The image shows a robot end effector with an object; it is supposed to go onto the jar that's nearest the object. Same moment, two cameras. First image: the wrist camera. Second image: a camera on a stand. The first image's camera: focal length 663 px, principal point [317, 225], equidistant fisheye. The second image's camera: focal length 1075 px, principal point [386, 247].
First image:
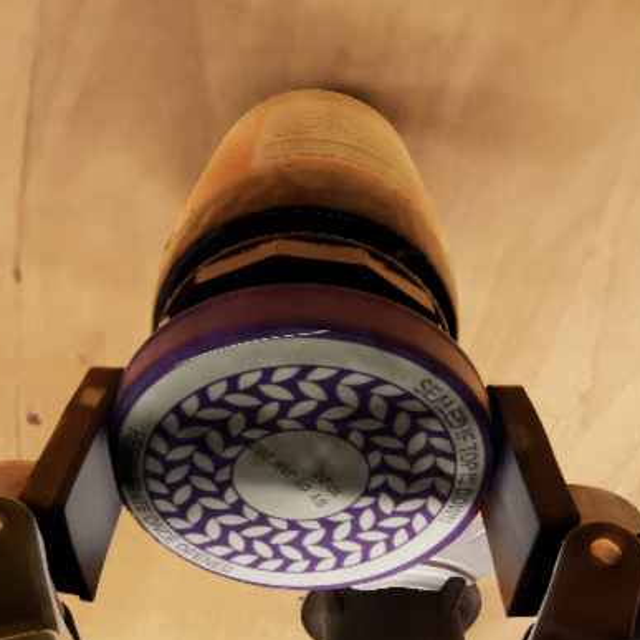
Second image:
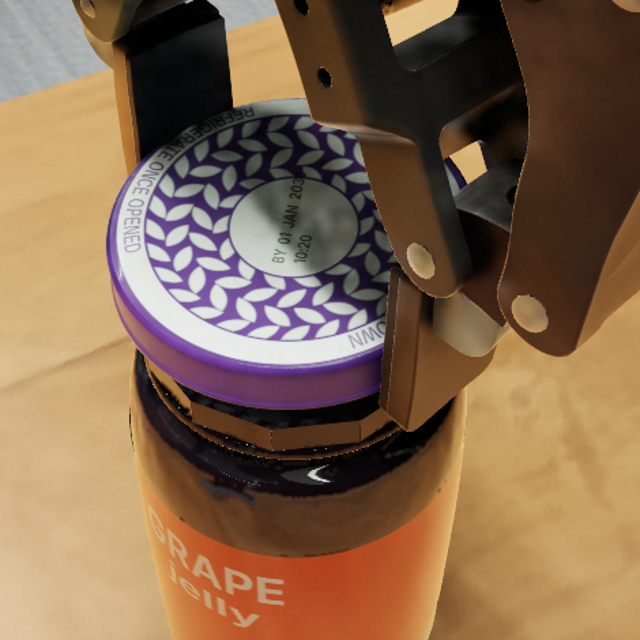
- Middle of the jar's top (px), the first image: [301, 396]
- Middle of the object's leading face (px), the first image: [301, 444]
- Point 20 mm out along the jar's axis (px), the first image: [297, 466]
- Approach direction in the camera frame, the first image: [0.01, -0.37, 0.93]
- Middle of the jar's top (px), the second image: [299, 299]
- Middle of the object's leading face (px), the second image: [296, 256]
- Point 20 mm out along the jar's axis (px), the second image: [297, 226]
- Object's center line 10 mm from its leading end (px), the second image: [293, 219]
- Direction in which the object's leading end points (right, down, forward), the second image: [-0.01, 0.66, 0.75]
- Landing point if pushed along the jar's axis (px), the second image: [297, 303]
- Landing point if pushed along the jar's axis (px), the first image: [304, 399]

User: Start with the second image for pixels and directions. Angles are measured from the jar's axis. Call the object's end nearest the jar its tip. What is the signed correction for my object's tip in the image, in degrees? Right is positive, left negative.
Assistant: -2°

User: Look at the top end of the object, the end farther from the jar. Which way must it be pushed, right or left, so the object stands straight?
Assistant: Right

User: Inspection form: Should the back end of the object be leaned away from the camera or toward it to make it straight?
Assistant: The back end should be leaned 3° away from the camera.

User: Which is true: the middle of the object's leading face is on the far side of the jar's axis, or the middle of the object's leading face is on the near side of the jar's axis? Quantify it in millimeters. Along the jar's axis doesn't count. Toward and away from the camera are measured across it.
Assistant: 1.0 mm to the near side

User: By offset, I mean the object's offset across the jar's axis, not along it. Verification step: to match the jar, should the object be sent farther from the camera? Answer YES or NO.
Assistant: YES
